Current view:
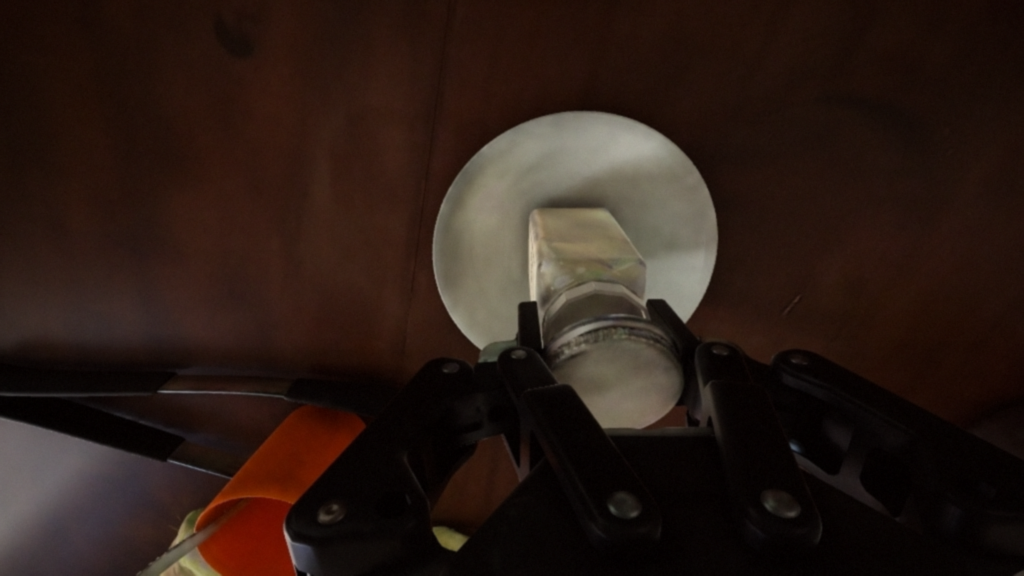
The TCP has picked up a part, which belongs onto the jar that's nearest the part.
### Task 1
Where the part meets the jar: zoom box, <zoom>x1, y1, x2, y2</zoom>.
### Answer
<zoom>470, 220, 710, 460</zoom>
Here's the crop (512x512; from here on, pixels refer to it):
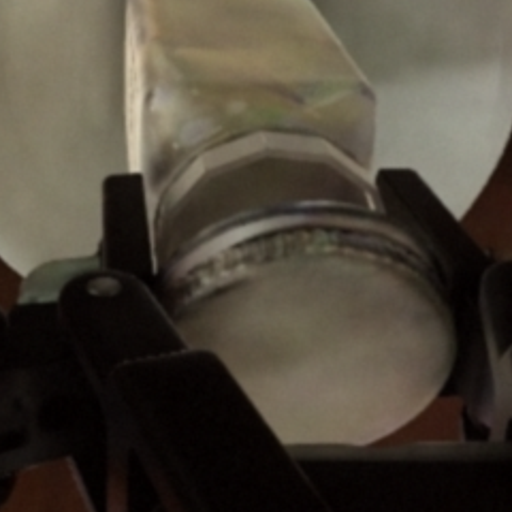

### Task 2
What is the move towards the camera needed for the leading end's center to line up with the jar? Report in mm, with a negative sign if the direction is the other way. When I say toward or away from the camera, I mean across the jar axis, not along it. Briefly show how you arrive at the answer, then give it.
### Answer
Leading end at (291, 315), jar at (274, 255)
Gap along the axis ≈ 16.2 mm
Pushed straight on, it lands at (272, 257)
Its miss has a component of 1.5 px further from the camera
Scale that way ≈ 5.24 px/mm
Offset = 1.5 / 5.24 = 0.3 mm
Final answer: 0.3

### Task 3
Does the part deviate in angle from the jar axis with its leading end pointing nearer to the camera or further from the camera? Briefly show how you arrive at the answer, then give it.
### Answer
If it were straight, the part would be seen about 36° from end-on
It's seen about 46° from end-on
Its tail end leans 46 - 36 = 10° further from the camera, so its leading end points nearer to the camera
Final answer: Nearer

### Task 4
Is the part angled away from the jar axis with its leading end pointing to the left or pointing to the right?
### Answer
Right

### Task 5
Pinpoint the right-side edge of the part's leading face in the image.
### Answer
(445, 279)

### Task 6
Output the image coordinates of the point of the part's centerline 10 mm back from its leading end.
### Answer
(303, 367)
